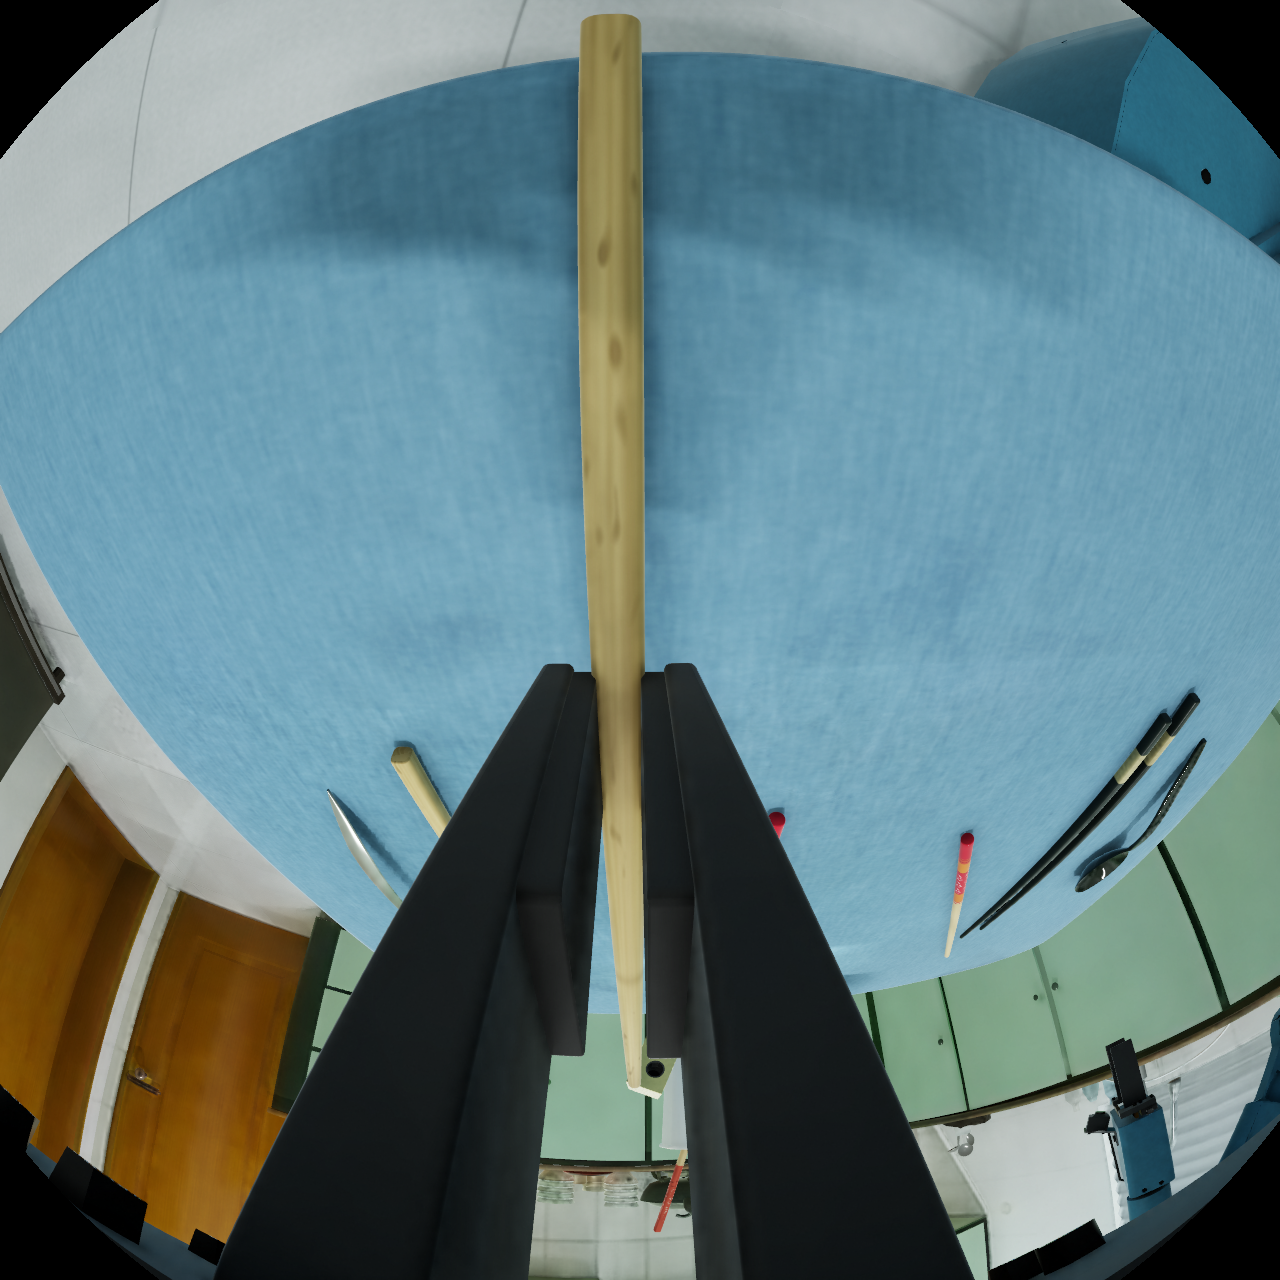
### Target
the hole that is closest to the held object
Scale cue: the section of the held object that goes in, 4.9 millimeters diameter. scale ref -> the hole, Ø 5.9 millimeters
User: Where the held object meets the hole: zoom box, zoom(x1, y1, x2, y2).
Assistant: zoom(590, 1040, 690, 1140)
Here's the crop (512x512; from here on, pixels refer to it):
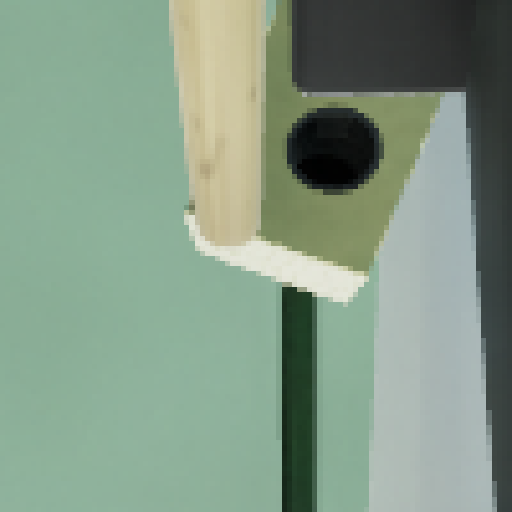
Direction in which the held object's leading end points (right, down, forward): [0.01, 0.91, 0.42]
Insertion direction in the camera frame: [0.00, 0.76, 0.65]
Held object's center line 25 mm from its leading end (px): (221, 83)
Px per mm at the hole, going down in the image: 12.6

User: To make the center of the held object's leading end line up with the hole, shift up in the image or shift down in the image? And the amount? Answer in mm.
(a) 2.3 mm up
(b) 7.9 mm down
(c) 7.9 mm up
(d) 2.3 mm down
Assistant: c

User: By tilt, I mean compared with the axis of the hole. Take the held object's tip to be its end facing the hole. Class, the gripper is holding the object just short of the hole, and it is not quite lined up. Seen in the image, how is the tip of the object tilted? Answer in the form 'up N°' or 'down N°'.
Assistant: down 16°

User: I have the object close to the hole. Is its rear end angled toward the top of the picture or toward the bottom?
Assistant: Top
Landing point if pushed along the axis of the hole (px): (232, 250)
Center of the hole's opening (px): (334, 149)
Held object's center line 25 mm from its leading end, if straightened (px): (223, 195)
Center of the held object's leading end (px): (228, 223)
